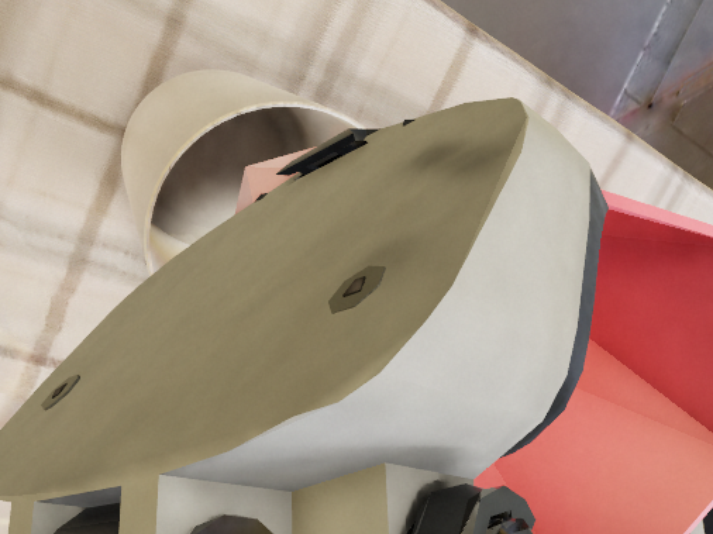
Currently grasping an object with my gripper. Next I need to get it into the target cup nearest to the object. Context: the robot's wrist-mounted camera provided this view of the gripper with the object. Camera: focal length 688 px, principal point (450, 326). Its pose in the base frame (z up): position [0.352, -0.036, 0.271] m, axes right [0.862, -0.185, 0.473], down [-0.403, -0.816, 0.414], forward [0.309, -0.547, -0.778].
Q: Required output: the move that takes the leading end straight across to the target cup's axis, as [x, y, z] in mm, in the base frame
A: [-4.5, -5.6, 0.0]
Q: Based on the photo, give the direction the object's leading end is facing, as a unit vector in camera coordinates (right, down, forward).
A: [-0.46, -0.36, 0.81]
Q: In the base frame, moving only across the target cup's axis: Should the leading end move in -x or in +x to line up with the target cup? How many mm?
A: 4.5 mm -x
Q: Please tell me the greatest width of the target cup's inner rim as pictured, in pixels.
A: 264
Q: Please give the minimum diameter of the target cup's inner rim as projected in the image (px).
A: 246
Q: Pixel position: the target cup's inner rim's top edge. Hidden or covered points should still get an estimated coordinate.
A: (274, 105)
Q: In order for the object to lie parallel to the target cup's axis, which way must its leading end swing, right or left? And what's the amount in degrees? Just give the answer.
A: 0°
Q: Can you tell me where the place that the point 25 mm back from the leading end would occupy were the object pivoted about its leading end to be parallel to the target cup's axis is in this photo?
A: (371, 286)
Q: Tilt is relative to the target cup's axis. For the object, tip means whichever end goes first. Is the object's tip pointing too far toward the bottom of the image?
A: Yes
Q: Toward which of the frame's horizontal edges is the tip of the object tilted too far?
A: Toward the bottom edge
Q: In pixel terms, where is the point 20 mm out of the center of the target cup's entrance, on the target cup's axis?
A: (313, 266)
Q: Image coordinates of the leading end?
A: (331, 247)
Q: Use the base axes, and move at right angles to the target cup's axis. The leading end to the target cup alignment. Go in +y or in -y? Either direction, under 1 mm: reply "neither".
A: -y
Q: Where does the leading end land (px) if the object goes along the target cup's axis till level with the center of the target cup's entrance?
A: (299, 216)
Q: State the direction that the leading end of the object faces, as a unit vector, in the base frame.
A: [0.00, -0.06, -1.00]
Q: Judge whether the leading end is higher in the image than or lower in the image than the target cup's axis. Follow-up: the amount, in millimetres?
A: 6.4 mm higher
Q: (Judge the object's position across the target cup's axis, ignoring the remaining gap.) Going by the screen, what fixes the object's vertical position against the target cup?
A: Bring it lower
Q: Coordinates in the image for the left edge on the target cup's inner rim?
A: (151, 265)
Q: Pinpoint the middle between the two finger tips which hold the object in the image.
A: (536, 300)
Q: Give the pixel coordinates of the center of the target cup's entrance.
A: (290, 241)
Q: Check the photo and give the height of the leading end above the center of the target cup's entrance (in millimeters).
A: 25.7
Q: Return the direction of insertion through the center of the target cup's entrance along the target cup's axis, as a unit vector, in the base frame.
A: [0.00, 0.00, -1.00]
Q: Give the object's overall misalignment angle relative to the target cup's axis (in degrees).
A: 3
